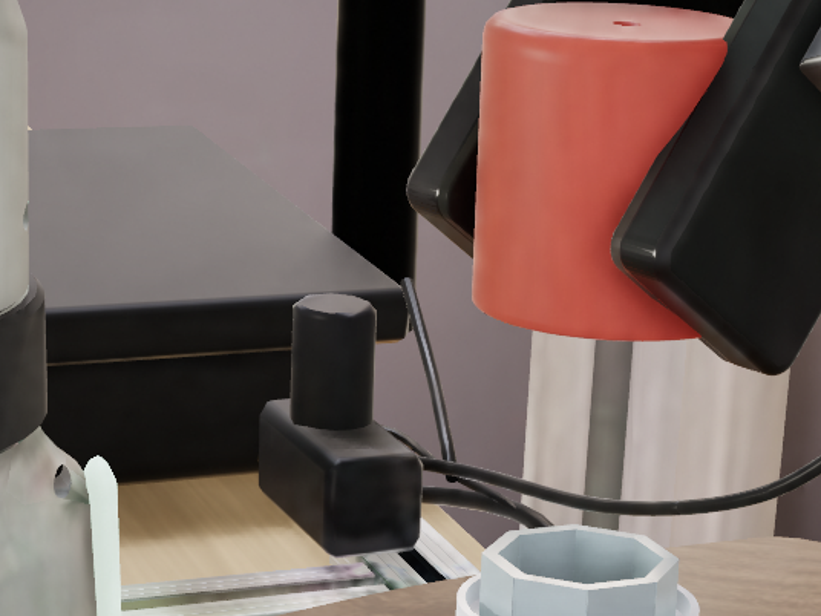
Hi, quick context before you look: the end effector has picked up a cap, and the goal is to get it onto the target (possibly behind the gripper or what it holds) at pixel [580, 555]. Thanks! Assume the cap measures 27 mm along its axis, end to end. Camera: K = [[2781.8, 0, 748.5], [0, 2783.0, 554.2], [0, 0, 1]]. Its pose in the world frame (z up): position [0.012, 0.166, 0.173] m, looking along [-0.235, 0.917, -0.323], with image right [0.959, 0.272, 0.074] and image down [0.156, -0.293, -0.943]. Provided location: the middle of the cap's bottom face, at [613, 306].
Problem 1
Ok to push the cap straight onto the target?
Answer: Yes. It's lined up and straight, so guide it straight on.
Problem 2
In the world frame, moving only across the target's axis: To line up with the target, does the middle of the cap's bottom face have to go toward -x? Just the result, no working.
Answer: Yes
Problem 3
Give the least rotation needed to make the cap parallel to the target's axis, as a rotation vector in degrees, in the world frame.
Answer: [0, 1, 0]
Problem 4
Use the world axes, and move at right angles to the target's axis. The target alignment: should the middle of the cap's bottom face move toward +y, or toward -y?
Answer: -y
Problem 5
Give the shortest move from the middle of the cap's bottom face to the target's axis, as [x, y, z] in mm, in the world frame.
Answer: [-1.2, -1.7, 0.0]
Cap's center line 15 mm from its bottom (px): [621, 147]
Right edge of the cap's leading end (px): [753, 313]
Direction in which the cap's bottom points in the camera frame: [-0.06, 0.95, 0.32]
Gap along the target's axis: 24 mm
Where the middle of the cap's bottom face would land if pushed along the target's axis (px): [598, 552]
